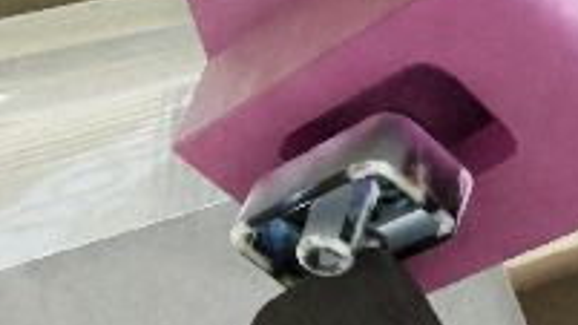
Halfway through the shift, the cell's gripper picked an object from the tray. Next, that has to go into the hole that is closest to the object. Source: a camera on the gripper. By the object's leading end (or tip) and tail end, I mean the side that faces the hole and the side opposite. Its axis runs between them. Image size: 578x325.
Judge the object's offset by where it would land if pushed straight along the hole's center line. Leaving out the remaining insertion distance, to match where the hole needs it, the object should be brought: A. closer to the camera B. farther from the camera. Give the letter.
A
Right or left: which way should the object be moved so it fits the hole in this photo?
right
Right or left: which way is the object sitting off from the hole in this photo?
left
